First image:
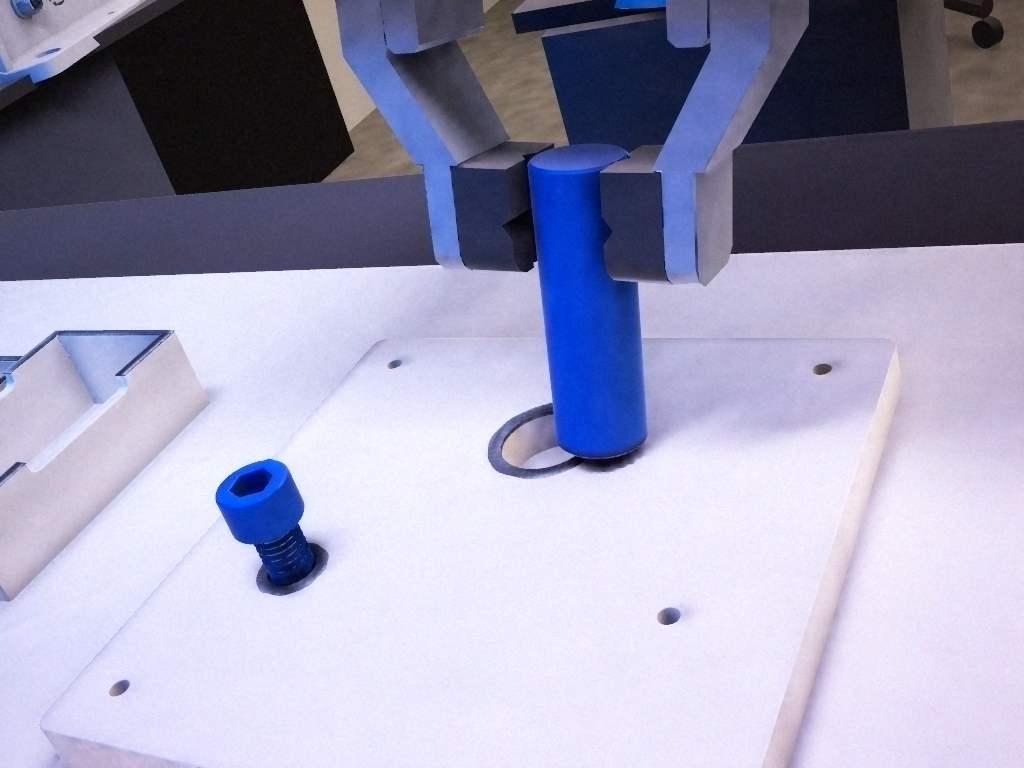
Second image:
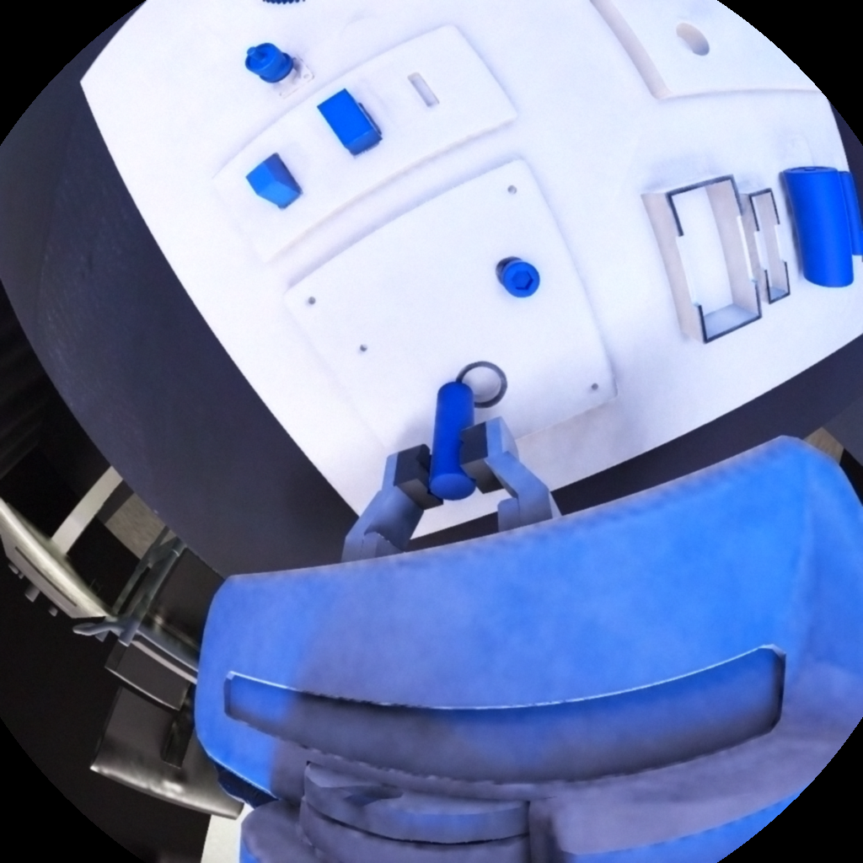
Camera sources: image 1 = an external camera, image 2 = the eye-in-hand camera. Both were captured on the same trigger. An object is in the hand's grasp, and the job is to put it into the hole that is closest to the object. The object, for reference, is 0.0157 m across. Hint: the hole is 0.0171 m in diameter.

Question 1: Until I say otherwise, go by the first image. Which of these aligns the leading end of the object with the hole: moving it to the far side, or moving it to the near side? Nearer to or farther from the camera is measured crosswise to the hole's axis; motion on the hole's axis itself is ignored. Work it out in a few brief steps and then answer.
The first image: leading end at (602, 437), hole at (547, 438)
The second image: leading end at (455, 395), hole at (481, 385)
Let g be the gap along the axis, d the offset away from the first image's camera, and s the offset to the right in the first image
s ≈ 9.3 mm
In the first image it looks -2.7 mm out along the axis: 0.83 g + 0.55 d - 0.01 s = -2.7
In the second image it looks -11.6 mm across the axis (right is positive): 0.77 d - 0.64 s = -11.6
Solving: g = 1.7 mm, d = -7.3 mm
So: Far side
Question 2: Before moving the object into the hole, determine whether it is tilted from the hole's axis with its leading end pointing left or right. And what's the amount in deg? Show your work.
Leading end at (602, 437)
30 mm back along its center line: (587, 273)
If it were straight, that would be at (558, 287)
The difference has a component of 32.4 px right
At about 6.29 px/mm, that's 32.4 / 6.29 = 5.2 mm
Its rear end leans asin(5.2 / 30) = 10° that way, so its leading end points left
So: Left, 10°
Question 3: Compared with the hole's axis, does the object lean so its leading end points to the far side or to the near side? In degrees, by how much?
Near side, 5°
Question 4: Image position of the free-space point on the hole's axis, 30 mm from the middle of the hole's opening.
(501, 294)
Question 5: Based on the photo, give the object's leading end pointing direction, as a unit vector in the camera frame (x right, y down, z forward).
[0.11, 0.90, 0.43]
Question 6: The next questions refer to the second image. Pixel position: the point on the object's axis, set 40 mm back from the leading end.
(453, 466)
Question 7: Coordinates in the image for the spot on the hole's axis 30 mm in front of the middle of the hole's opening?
(486, 421)
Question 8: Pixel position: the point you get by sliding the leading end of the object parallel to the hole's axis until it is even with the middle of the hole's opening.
(455, 393)
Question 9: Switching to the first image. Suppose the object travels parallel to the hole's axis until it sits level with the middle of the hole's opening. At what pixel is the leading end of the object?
(604, 446)
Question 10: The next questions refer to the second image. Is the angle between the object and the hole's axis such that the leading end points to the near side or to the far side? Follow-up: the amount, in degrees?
Near side, 11°
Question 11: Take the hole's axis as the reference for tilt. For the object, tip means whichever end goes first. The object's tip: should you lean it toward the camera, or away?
away
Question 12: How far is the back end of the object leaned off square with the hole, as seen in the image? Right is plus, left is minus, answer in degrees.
-2°
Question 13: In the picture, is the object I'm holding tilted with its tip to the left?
No
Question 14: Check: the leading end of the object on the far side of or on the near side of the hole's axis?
Far side
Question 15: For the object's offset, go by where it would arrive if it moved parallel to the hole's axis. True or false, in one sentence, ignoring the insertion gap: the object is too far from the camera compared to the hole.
True, it is too far from the camera.
